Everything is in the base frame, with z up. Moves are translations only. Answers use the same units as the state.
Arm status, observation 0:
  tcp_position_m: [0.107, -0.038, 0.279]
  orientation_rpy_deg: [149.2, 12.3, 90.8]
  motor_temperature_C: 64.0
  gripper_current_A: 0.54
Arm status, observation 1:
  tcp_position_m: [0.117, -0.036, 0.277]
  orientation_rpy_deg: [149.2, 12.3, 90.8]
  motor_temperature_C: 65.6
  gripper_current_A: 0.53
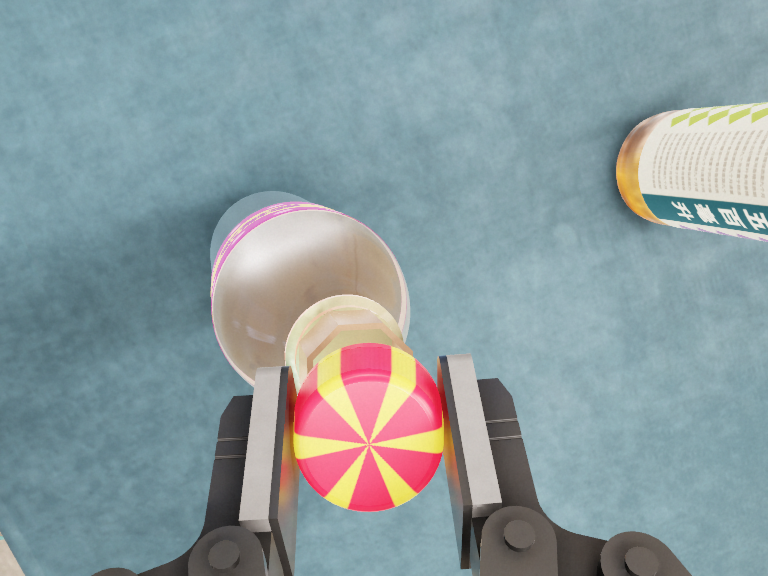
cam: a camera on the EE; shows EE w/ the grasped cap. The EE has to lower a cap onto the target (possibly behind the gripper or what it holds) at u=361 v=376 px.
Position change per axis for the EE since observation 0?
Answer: [0.010, 0.002, -0.002]
